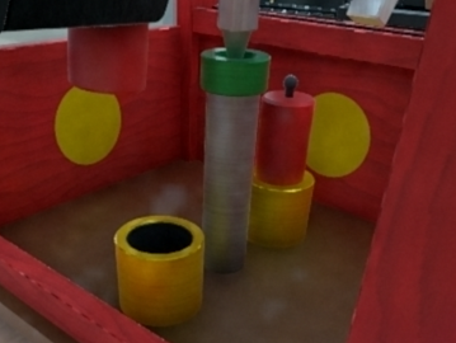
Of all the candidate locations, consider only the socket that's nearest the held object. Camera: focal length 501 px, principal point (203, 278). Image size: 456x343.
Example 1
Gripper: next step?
Swing the held object's back end 5 degrees left and 3 degrees to the near side, pivoting on its bottom. Move the held object 9.1 mm right and 0.8 mm to the far side. Then push it straight in.
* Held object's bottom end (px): (107, 87)
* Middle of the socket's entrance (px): (159, 235)
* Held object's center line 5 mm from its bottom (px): (108, 57)
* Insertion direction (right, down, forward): [-0.03, 0.83, 0.56]
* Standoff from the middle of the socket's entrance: 32.3 mm
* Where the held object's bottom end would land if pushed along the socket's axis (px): (118, 239)
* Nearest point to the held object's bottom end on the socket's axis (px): (156, 86)
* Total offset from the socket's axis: 9.1 mm
